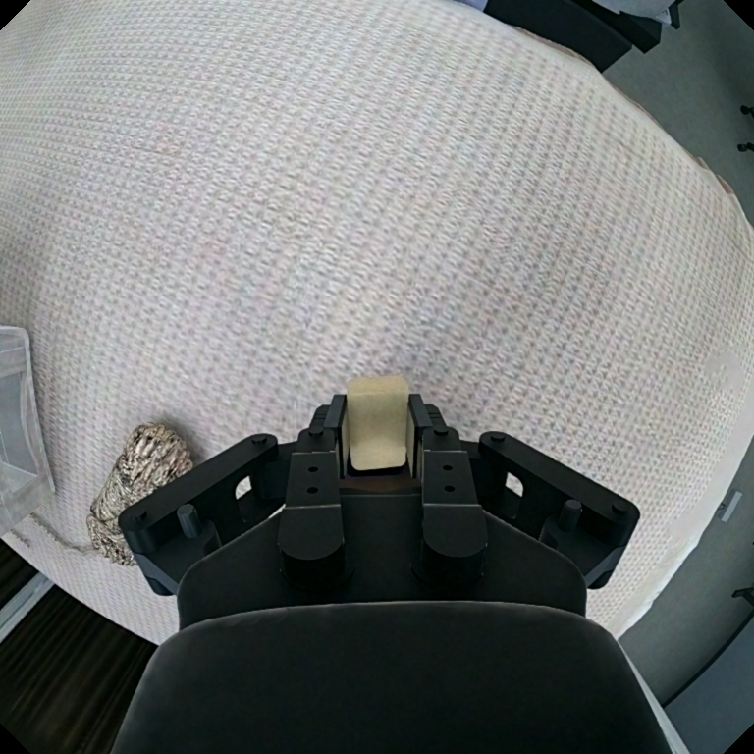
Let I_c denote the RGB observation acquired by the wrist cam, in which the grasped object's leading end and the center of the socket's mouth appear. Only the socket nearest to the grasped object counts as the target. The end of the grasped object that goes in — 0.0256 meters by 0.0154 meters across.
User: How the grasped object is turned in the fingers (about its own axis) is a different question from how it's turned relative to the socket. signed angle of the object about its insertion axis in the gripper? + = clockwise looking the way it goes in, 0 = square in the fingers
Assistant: -7°
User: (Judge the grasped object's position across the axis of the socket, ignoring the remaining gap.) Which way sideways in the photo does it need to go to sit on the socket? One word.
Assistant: left
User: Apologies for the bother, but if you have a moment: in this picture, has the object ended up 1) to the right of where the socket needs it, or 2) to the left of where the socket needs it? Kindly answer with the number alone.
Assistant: 1
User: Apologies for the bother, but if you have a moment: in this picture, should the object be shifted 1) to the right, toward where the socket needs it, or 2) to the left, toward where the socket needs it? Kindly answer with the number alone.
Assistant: 2
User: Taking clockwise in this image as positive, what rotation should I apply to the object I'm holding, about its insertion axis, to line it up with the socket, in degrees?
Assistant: +5°
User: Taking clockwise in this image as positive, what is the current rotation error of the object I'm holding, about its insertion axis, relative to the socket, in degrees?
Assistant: -5°
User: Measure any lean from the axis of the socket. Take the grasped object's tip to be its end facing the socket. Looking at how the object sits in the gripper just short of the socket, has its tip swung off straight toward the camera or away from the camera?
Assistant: Its tip has swung 2° toward the camera.
